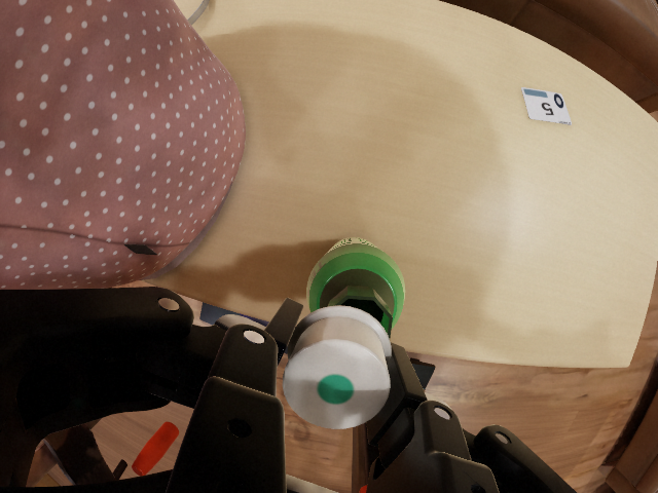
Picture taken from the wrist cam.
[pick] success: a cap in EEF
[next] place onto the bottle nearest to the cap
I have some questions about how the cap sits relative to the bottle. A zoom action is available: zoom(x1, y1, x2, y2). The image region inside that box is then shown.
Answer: zoom(230, 280, 400, 450)
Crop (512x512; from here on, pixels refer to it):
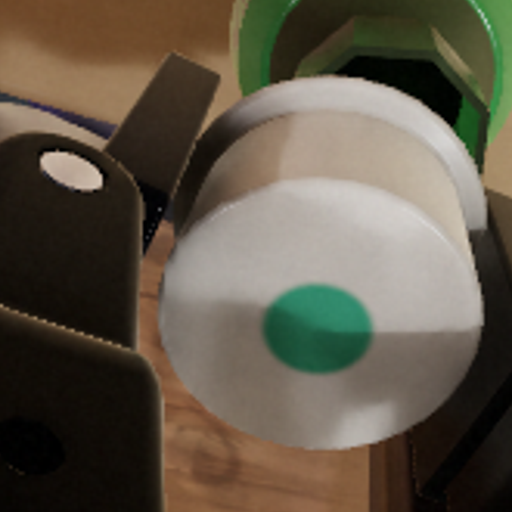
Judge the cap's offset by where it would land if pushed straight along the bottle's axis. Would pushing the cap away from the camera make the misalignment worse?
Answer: Yes
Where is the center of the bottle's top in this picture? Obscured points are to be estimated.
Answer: [387, 143]
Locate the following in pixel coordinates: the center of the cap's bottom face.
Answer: [328, 223]
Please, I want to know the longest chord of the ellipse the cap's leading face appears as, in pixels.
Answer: 309
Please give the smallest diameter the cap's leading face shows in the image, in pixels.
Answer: 277
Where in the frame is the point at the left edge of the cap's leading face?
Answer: [173, 214]
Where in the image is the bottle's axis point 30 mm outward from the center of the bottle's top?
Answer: [392, 240]
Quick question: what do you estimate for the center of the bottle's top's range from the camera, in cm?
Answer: 11.8 cm
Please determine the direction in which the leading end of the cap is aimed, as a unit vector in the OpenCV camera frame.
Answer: [0.08, -0.06, 0.99]
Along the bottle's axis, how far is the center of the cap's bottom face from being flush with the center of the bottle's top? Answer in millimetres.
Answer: 19 mm
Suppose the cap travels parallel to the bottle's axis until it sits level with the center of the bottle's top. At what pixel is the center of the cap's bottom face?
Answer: [335, 163]
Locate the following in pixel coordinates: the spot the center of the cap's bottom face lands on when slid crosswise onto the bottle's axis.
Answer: [390, 200]
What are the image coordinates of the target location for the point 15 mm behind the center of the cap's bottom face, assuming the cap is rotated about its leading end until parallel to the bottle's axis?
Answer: [321, 285]
